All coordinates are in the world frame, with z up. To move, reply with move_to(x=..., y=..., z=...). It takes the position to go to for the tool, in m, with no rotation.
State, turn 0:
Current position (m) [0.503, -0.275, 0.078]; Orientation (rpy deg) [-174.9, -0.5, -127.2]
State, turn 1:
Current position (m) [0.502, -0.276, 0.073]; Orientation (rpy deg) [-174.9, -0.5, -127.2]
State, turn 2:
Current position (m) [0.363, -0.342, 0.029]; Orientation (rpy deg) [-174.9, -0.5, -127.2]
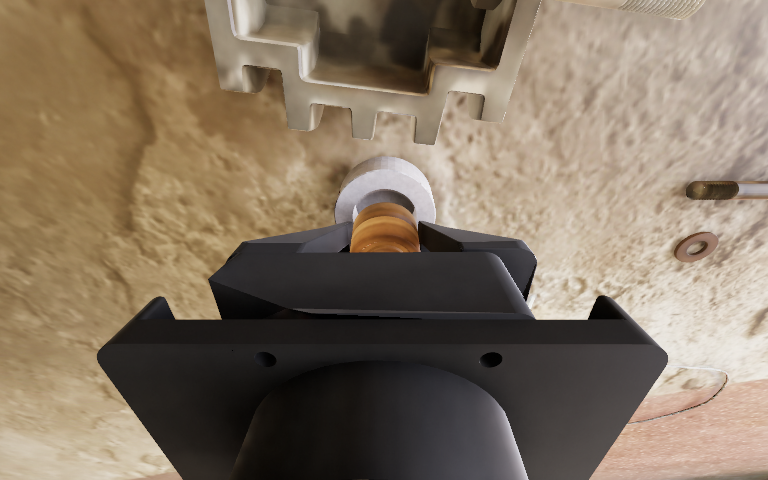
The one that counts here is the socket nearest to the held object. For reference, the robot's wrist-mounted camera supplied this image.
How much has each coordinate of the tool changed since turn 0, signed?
[-0.140, -0.067, -0.049]
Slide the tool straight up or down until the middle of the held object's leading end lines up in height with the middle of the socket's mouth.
move_to(x=0.363, y=-0.342, z=0.023)
